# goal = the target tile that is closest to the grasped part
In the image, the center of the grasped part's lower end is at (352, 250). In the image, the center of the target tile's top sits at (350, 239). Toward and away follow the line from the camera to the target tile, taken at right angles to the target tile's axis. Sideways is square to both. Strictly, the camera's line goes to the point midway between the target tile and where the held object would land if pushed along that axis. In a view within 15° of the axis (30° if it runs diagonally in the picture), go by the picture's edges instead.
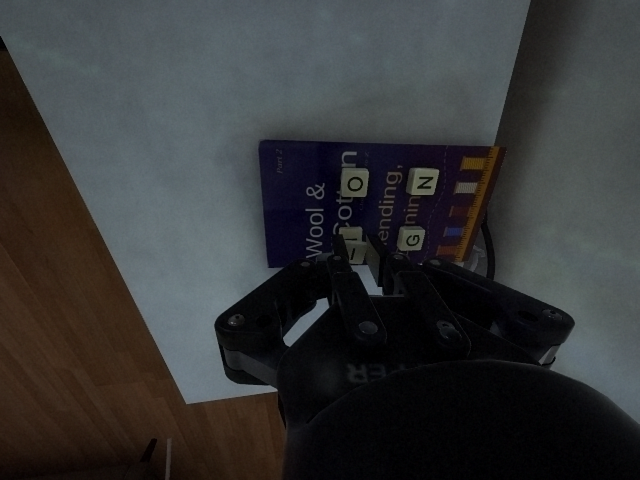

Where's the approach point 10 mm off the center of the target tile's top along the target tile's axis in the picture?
(353, 244)
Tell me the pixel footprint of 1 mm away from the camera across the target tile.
1.1
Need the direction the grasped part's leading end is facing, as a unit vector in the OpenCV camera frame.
[-0.02, -0.55, 0.83]
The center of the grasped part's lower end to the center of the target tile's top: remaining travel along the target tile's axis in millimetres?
16.5 mm
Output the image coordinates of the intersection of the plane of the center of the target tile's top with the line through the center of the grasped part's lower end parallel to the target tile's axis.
(347, 241)
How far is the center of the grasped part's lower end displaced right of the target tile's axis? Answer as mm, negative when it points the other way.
-3.5
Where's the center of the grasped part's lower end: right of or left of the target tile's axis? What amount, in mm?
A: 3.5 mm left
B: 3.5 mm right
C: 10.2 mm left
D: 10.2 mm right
A
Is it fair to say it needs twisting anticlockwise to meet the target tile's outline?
Yes
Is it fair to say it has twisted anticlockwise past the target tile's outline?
No
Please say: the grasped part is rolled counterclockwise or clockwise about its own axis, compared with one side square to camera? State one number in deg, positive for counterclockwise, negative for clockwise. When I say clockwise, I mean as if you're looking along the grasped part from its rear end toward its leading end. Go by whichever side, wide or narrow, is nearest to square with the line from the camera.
-22
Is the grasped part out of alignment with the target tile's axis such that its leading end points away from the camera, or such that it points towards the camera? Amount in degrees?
Towards, 5°
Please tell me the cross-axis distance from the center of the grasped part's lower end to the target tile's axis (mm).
3.5 mm
